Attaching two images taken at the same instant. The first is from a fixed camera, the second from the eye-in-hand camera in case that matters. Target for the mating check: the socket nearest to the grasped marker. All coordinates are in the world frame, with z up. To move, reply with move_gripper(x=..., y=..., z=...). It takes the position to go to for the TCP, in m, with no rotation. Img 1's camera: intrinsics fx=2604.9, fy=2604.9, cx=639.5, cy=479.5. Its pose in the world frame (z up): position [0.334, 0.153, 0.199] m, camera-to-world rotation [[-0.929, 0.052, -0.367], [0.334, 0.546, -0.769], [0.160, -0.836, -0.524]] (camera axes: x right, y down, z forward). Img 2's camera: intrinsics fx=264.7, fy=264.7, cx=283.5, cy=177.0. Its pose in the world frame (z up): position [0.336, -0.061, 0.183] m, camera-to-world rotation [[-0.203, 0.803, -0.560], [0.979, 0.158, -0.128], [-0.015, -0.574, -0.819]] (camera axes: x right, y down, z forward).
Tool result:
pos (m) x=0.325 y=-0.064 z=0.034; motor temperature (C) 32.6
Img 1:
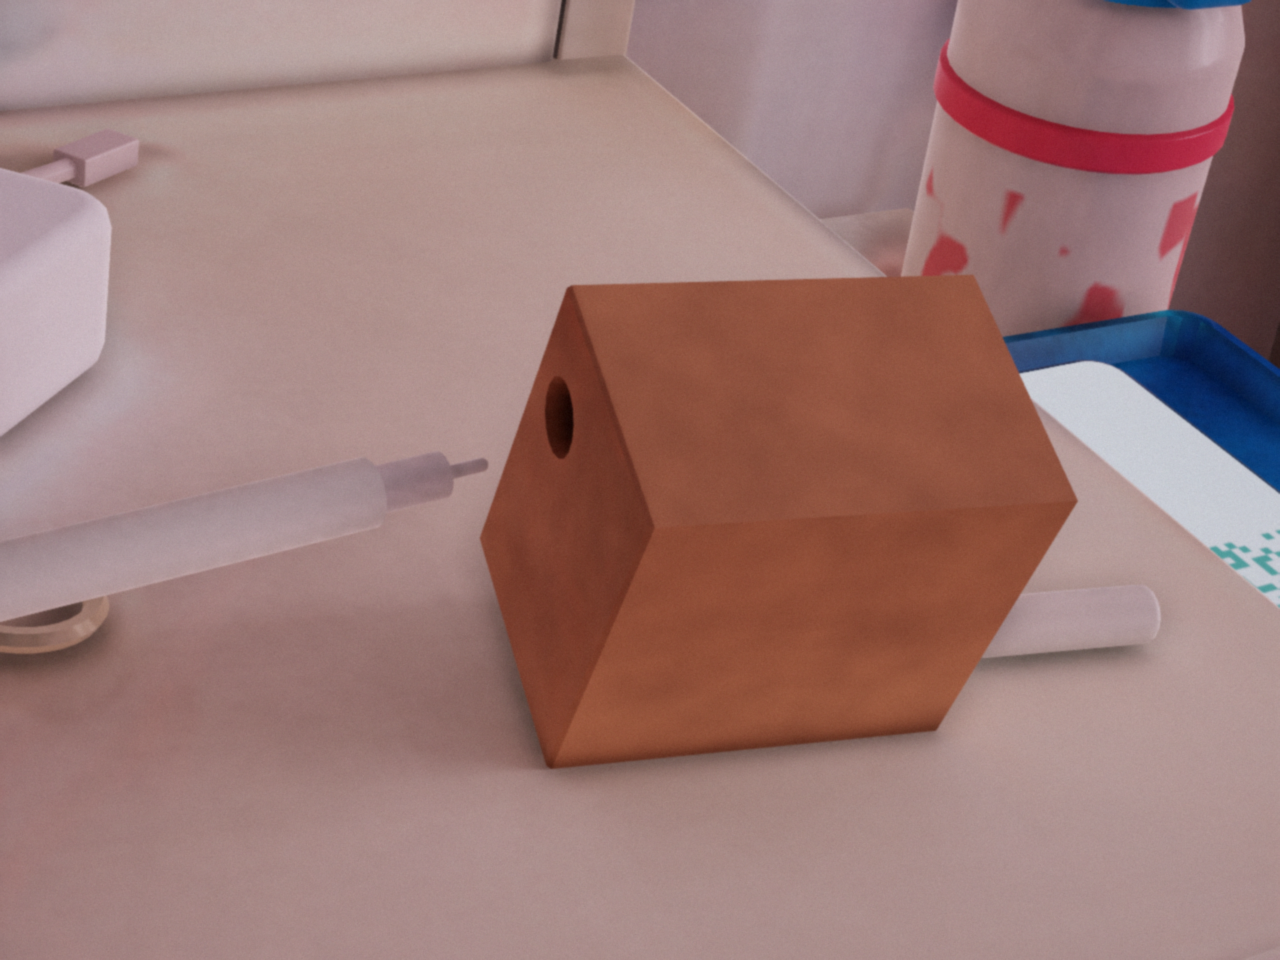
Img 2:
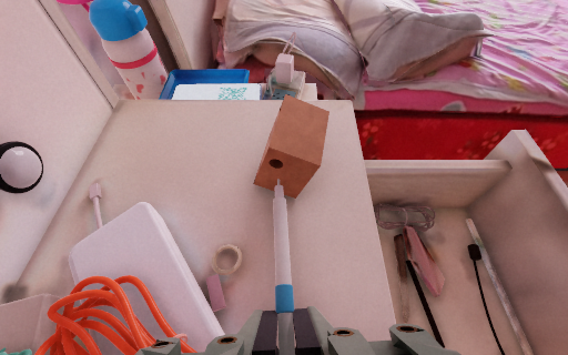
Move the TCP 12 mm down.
move_gripper(x=0.325, y=-0.064, z=0.022)

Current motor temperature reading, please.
32.6 C
